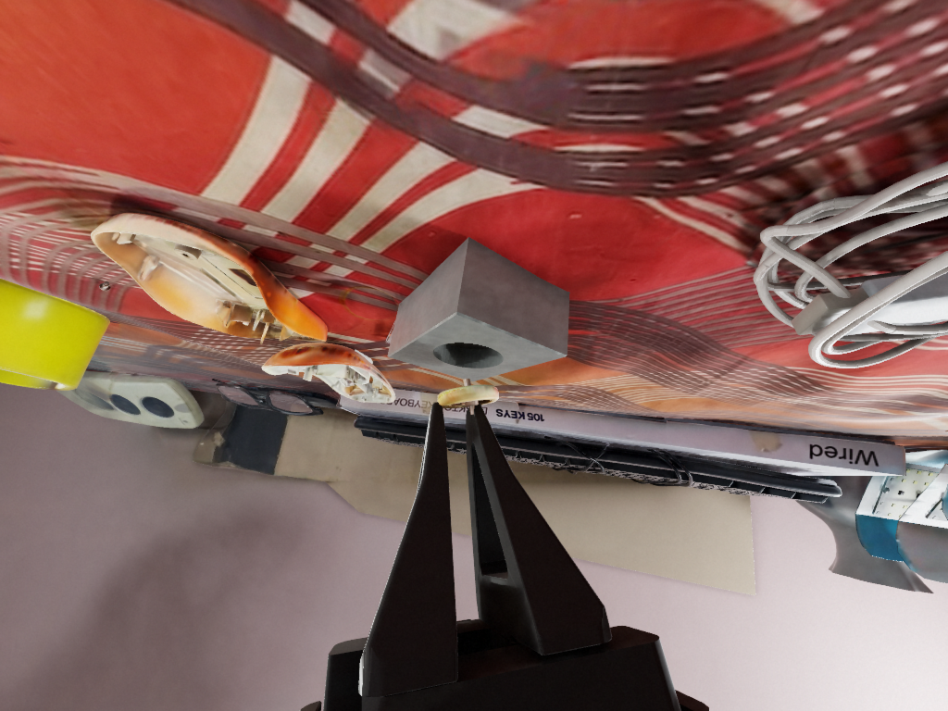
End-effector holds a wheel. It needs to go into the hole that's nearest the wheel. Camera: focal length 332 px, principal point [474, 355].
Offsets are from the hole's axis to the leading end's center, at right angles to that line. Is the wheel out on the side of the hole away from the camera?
Yes
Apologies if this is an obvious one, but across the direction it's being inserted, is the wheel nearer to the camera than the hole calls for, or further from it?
further
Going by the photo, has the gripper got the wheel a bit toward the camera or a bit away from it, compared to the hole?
A bit away from the camera, 8.6 mm.
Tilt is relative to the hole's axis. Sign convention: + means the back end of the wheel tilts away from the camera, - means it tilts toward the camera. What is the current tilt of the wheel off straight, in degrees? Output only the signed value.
+4
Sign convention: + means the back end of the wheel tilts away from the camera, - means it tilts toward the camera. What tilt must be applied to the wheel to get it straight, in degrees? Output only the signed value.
-4
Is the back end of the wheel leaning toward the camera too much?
No
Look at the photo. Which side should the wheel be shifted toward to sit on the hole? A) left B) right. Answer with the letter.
A
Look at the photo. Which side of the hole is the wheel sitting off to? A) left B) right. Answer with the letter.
B
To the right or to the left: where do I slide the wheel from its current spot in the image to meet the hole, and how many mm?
To the left, 0.8 mm
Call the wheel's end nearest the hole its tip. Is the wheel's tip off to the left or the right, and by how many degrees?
The left, 15°
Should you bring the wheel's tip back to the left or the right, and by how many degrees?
The right, 15°
